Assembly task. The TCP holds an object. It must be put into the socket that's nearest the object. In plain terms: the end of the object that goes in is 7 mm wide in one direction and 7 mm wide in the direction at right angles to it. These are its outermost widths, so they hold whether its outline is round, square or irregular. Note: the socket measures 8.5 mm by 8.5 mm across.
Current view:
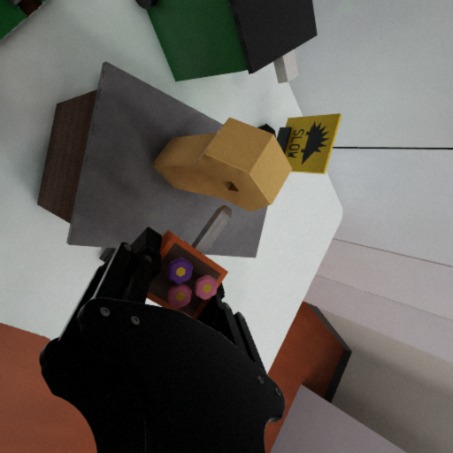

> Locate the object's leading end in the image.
(228, 207)

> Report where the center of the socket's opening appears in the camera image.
(230, 186)

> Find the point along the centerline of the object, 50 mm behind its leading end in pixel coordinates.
(173, 285)

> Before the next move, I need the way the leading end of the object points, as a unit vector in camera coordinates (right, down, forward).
[0.57, -0.82, 0.12]

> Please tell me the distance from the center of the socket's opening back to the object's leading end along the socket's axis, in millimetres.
10 mm

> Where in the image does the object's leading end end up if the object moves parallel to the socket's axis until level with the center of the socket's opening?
(237, 192)

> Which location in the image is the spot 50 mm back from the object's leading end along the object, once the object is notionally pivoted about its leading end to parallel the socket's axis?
(176, 289)

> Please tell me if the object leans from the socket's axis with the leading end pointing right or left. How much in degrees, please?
right, 3°

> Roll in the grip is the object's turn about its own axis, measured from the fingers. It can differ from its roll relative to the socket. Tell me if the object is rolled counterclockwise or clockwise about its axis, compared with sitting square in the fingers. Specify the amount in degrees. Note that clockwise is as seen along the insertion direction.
Hard to tell from this view: somewhere between 18° clockwise and 18° counterclockwise. A closer look or another angle would help.

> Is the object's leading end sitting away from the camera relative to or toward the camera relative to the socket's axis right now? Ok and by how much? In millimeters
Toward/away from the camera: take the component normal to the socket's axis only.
away, 2 mm

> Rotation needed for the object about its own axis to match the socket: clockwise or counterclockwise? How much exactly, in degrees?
Can't tell exactly from this view: probably between 45° clockwise and 9° clockwise. A closer look or another angle would help.

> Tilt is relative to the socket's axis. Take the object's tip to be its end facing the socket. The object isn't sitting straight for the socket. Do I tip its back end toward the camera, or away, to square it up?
Toward

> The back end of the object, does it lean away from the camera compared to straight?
Yes

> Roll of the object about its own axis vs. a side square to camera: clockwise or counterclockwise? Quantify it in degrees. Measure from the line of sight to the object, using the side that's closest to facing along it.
Hard to tell from this view: probably between 47° clockwise and 11° clockwise. I'd look again from closer, or from another side.
